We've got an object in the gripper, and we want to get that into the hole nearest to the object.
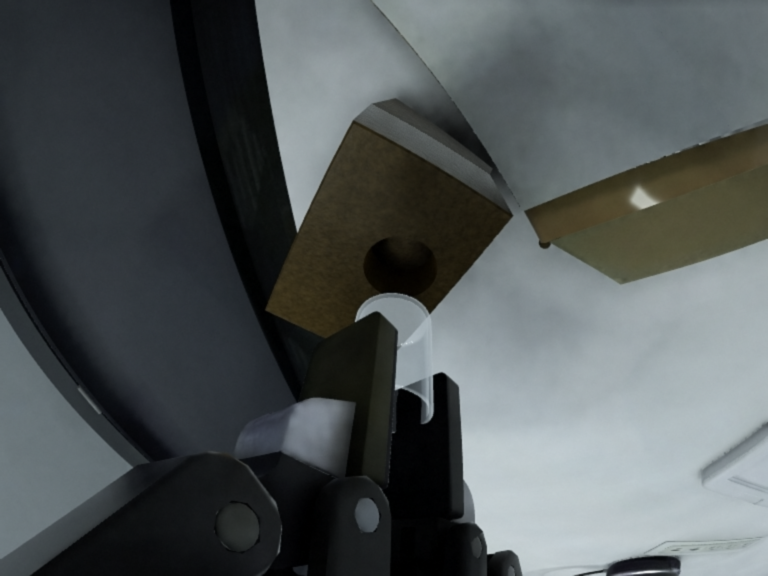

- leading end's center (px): (393, 320)
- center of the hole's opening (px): (400, 268)
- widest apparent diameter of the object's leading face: 74 px
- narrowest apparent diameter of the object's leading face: 54 px
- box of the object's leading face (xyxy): [356, 291, 431, 345]
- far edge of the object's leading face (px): (391, 345)
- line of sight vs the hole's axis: 34°
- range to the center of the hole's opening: 11.9 cm
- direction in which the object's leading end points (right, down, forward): [0.09, -0.61, 0.78]

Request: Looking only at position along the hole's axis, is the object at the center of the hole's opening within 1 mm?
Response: no
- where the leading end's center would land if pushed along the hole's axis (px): (398, 273)

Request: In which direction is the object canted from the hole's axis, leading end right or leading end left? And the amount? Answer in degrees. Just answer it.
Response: 0°

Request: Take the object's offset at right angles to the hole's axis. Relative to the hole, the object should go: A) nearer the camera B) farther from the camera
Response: A

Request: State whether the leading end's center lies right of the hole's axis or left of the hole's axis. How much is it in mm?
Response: left, 0.5 mm

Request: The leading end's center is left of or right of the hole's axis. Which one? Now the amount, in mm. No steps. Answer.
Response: left, 0.5 mm
